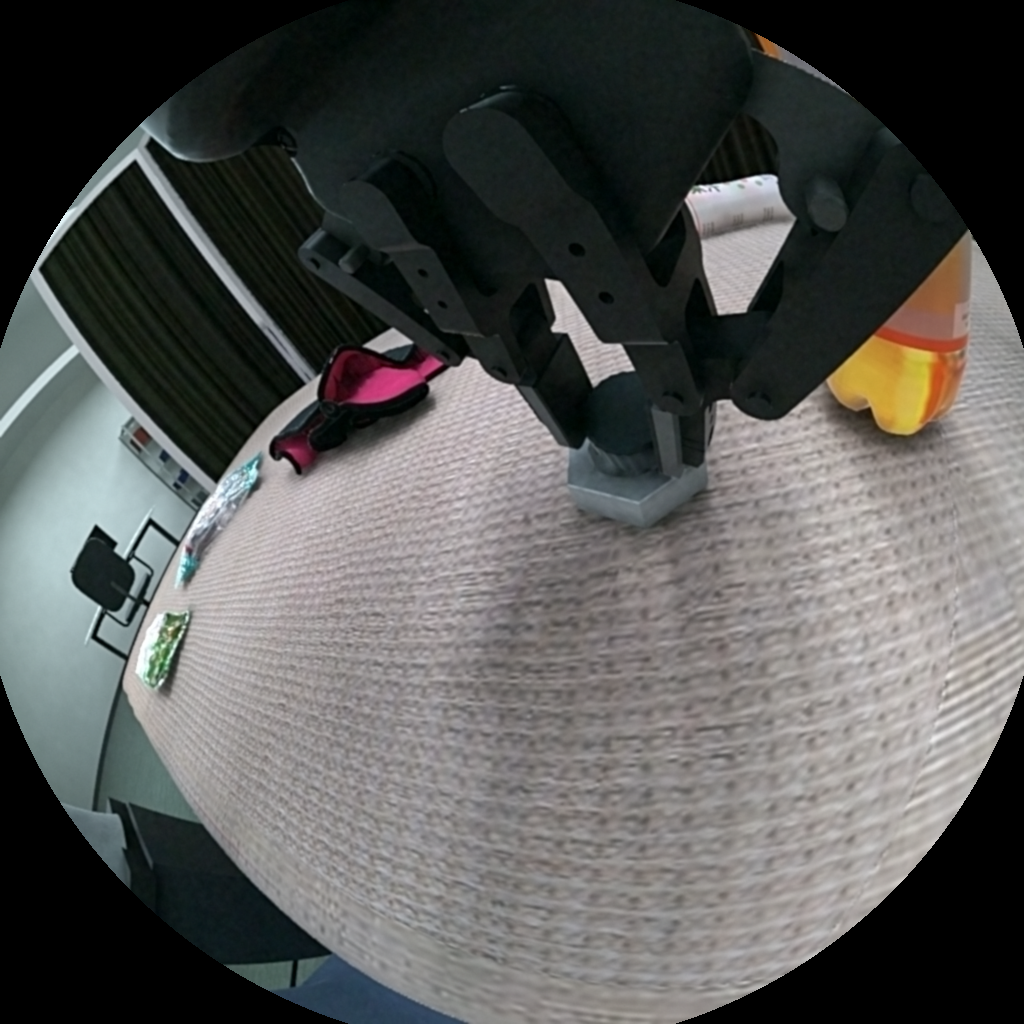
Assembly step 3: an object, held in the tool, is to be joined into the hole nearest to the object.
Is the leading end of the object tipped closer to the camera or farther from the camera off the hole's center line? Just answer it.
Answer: Farther

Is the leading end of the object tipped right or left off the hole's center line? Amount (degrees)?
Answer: Right, 5°

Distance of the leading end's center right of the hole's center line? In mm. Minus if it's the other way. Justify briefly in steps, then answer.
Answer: Leading end at (635, 428), hole at (631, 442)
Gap along the axis ≈ 8.0 mm
Pushed straight in, it lands at (640, 444)
Its miss has a component of 7.9 px right
Scale that way ≈ 2.65 px/mm
Offset = 7.9 / 2.65 = 3.0 mm
Final answer: 3.0

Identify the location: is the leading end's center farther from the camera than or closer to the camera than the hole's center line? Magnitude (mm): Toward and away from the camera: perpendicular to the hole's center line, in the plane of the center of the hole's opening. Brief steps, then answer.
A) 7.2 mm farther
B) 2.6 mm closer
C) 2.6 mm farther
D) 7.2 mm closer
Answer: Leading end at (635, 428), hole at (631, 442)
Gap along the axis ≈ 8.0 mm
Pushed straight in, it lands at (640, 444)
Its miss has a component of 4.7 px closer to the camera
Scale that way ≈ 1.79 px/mm
Offset = 4.7 / 1.79 = 2.6 mm
Final answer: B

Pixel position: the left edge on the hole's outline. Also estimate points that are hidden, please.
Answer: (587, 455)

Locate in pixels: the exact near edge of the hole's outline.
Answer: (640, 475)

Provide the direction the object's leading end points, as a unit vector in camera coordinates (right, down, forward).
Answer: [0.50, 0.21, 0.84]

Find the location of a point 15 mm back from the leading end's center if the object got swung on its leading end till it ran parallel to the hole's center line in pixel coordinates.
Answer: (624, 394)

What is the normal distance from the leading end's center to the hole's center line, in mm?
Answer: 4.0 mm
